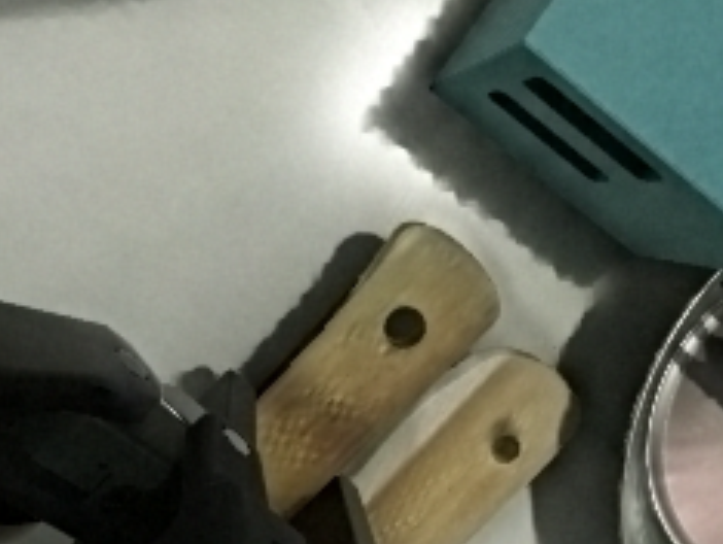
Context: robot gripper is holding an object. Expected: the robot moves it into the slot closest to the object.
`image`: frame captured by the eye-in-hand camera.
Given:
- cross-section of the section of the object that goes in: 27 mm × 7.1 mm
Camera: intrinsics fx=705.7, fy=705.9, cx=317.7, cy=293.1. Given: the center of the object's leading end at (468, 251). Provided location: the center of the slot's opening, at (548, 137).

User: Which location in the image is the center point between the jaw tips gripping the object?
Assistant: (258, 463)

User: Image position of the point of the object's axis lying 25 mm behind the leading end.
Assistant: (379, 343)

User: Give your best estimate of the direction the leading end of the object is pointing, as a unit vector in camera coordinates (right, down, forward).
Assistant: [0.69, -0.72, -0.08]

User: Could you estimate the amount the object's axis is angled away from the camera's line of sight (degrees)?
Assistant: 84

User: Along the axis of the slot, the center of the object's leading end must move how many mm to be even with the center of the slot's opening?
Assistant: 26.0 mm

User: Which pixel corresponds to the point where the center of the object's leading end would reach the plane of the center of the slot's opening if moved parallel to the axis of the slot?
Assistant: (548, 142)

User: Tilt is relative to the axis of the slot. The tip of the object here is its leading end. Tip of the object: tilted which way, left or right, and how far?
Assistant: 8° to the right

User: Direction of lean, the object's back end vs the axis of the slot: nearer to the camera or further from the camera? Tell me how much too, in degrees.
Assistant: 0 degrees

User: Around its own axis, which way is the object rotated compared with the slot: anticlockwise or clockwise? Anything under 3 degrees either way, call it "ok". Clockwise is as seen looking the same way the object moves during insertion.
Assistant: ok
